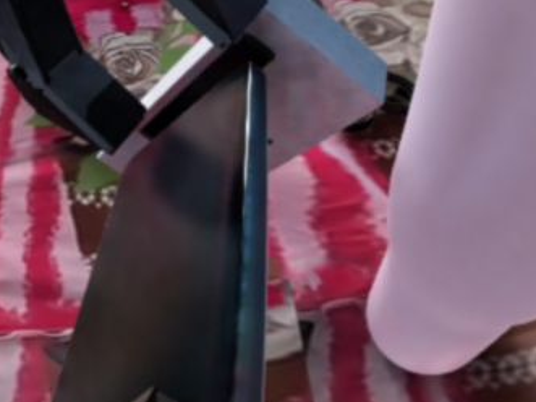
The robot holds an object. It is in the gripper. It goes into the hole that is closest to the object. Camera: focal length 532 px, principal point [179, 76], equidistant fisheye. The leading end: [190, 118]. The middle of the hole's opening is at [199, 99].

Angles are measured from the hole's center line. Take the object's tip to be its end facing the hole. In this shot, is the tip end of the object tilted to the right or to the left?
It's tilted to the left.
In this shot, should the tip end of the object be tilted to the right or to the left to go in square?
It should be tilted to the right.
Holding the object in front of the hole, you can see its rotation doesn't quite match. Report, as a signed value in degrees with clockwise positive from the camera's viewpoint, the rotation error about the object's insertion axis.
+7 degrees
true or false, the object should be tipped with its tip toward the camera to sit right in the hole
true
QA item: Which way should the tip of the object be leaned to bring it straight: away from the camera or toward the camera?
The tip should be leaned 17° toward the camera.
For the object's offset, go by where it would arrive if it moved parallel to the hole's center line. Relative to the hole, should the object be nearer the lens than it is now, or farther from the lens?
Farther
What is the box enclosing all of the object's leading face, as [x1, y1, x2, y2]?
[130, 59, 259, 167]
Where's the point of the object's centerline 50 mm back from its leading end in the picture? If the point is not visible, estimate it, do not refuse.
[173, 206]
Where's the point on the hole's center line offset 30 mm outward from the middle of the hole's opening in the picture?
[174, 154]
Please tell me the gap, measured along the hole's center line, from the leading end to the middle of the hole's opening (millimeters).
12 mm
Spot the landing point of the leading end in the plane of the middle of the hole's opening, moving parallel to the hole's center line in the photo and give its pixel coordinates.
[200, 96]
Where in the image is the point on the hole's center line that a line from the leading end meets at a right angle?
[189, 121]
